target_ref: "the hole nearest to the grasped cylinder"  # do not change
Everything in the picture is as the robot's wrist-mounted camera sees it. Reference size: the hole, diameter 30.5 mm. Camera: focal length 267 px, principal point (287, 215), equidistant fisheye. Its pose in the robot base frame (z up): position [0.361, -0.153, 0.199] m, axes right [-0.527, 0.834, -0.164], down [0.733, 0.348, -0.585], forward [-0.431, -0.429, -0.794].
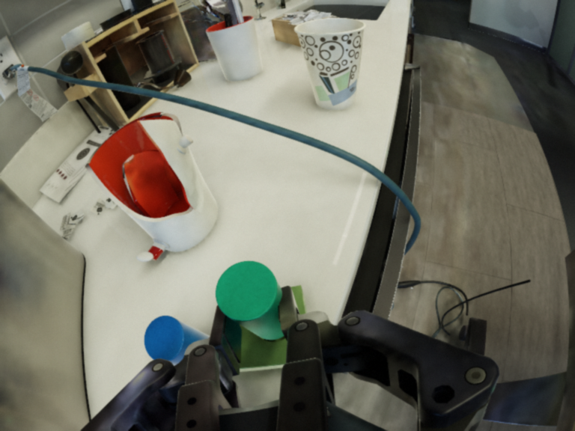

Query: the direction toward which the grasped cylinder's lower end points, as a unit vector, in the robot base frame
[-0.02, -0.03, -1.00]
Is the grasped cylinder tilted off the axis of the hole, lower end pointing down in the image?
no
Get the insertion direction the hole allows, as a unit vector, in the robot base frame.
[0.00, 0.00, -1.00]
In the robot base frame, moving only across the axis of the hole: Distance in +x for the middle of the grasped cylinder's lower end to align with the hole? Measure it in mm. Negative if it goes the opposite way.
-0.3
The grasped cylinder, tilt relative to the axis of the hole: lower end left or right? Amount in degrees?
left, 1 degree
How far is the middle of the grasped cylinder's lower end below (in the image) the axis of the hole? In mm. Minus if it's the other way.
0.3
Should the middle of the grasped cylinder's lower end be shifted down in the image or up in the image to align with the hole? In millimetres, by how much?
up, 0.3 mm
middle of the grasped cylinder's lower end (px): (271, 318)
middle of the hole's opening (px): (273, 320)
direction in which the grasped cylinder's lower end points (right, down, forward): [0.15, 0.56, 0.82]
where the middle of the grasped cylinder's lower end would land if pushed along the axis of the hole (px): (273, 320)
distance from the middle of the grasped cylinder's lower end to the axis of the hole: 0.3 mm
